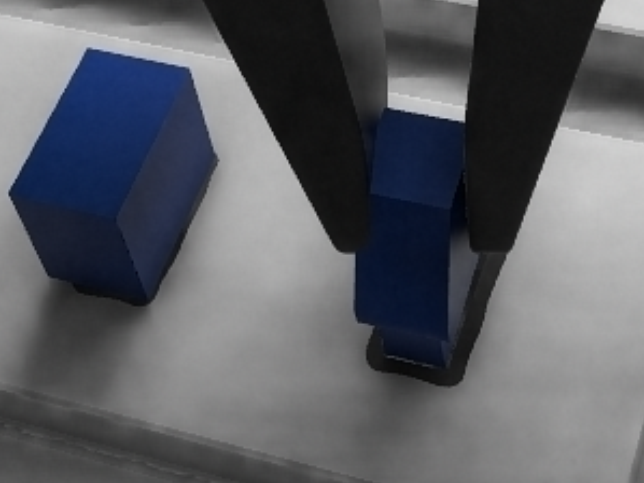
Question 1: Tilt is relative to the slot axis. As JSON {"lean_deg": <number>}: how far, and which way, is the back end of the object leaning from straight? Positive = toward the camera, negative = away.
{"lean_deg": 4}
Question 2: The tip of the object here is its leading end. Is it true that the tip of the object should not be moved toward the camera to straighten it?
No
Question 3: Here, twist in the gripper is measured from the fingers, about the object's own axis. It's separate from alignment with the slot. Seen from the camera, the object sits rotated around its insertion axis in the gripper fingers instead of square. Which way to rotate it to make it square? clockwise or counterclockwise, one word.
counterclockwise
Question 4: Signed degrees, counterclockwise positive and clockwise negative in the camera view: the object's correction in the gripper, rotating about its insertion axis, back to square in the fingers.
12°
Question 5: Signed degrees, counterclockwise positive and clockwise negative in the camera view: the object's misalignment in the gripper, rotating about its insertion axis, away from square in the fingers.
-12°
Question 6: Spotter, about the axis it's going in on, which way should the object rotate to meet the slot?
Clockwise
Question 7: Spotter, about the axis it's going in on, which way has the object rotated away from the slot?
Counterclockwise
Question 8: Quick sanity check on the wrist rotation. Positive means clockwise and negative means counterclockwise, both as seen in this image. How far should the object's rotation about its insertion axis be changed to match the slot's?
2°
